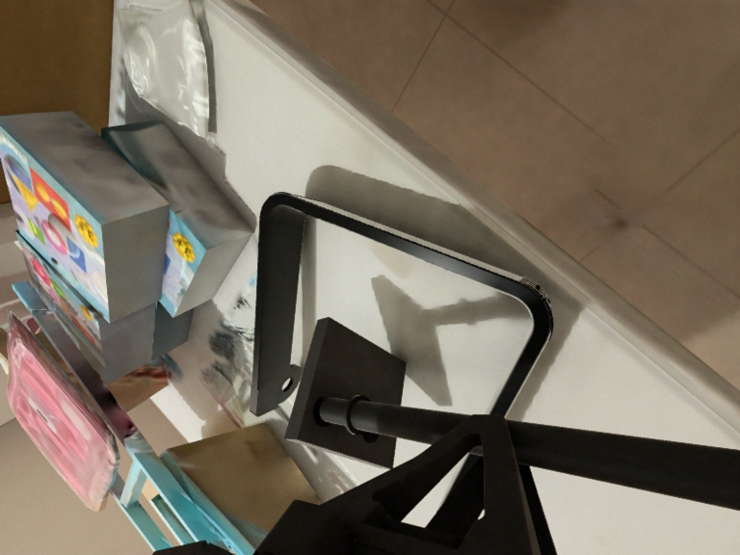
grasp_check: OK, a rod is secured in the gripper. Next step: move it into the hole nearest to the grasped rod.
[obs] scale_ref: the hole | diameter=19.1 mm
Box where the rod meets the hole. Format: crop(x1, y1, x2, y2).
crop(300, 360, 400, 460)
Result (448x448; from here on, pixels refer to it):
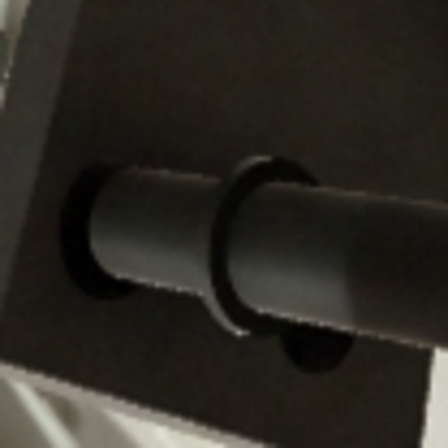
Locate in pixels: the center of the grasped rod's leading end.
[130, 221]
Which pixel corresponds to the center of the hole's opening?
[111, 228]
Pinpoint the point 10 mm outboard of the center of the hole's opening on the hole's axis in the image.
[157, 227]
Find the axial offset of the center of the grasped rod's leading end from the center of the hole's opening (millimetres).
6 mm
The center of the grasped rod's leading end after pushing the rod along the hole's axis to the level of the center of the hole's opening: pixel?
[104, 222]
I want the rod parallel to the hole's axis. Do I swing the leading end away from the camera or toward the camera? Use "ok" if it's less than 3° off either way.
ok
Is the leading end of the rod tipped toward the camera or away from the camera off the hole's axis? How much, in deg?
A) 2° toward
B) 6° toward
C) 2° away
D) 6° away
C
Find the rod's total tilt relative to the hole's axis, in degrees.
7°
